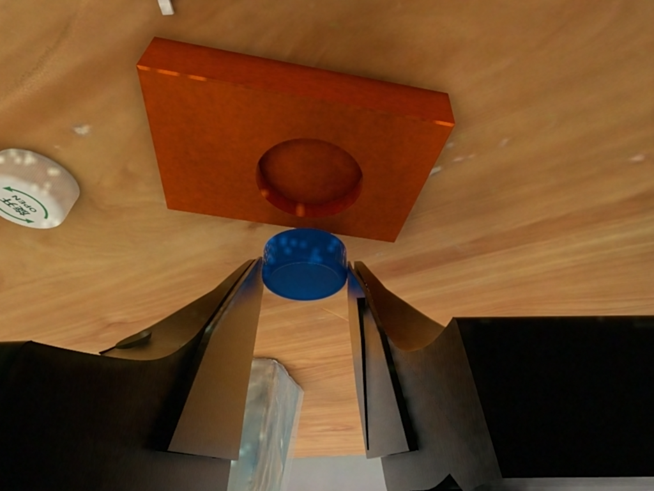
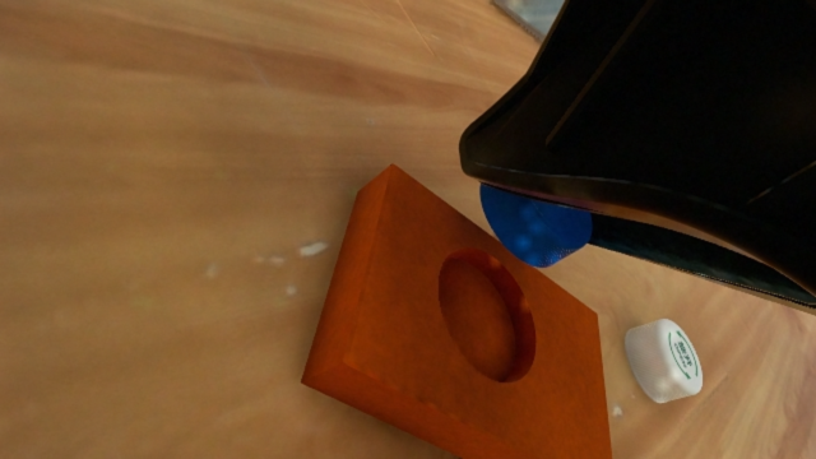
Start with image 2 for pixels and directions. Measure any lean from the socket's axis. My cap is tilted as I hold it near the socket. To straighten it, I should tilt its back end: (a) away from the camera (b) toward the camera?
a
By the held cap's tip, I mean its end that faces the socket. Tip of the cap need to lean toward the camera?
Yes
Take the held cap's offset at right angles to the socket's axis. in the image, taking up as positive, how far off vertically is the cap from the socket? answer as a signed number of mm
+18 mm
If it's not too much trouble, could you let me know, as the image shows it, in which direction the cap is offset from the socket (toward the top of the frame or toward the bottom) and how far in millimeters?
Toward the top of the frame, 18 mm
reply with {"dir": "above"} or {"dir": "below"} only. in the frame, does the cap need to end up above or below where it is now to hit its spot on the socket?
{"dir": "below"}
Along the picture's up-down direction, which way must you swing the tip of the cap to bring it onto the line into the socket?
Upward
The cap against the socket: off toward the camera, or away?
away
